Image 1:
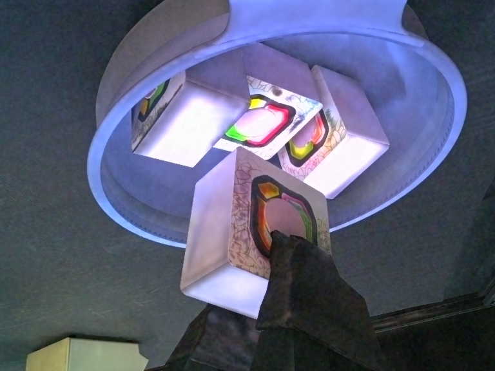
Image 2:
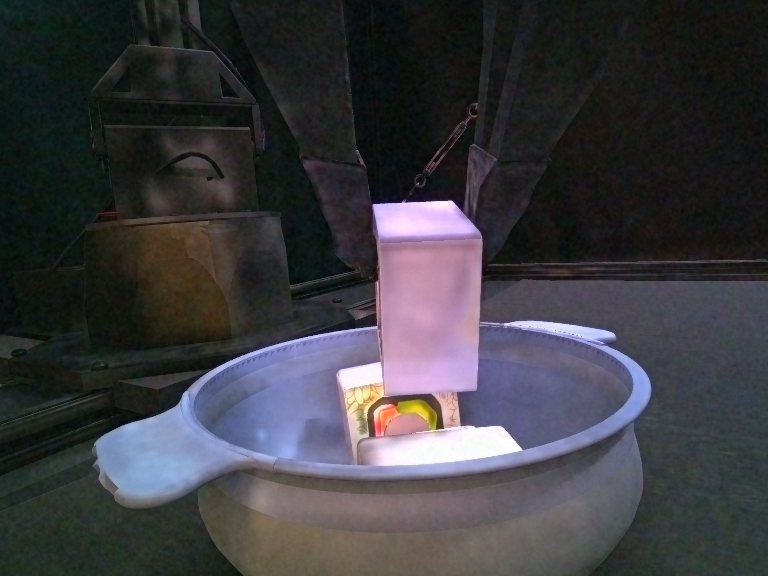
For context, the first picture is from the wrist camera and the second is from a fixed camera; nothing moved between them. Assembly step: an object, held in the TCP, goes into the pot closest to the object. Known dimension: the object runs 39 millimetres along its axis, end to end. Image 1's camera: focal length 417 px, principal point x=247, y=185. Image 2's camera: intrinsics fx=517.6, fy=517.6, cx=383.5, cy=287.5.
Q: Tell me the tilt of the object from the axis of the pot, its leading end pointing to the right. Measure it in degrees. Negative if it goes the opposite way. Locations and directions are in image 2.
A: -3
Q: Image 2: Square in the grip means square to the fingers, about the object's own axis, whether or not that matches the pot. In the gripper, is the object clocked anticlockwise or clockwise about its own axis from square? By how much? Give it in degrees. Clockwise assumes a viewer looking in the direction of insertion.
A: 1° clockwise
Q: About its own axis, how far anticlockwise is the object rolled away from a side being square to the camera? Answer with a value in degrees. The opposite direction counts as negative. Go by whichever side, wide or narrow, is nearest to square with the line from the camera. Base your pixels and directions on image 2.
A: 7
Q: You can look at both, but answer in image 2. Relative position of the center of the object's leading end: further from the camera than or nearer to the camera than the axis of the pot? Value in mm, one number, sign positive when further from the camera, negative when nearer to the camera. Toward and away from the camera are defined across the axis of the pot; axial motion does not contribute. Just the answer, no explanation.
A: -5.5
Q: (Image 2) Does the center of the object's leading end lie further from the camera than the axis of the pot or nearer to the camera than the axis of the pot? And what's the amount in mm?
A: 5.5 mm nearer
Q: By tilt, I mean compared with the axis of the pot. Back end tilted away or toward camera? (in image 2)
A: toward
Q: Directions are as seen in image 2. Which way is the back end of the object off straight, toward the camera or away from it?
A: Toward the camera, by 13°.
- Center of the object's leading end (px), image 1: x=261, y=187
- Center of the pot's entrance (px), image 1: x=278, y=175
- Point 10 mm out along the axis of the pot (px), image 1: x=284, y=200
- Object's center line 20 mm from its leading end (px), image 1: x=260, y=240
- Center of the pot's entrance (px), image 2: x=408, y=369
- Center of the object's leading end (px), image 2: x=421, y=358
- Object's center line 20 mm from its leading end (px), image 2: x=420, y=289
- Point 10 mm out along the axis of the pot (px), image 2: x=405, y=334
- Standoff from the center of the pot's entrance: 4.4 mm
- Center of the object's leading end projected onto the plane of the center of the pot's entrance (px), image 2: x=422, y=374
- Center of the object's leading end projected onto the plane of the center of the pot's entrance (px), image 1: x=259, y=176
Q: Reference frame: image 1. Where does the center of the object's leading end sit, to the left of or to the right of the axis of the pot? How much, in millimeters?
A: 6.3 mm left
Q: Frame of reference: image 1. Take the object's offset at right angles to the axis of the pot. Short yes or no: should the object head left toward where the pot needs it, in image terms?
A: No
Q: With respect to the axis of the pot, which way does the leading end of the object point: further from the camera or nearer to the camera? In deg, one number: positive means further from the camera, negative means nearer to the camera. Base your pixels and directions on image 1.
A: 9
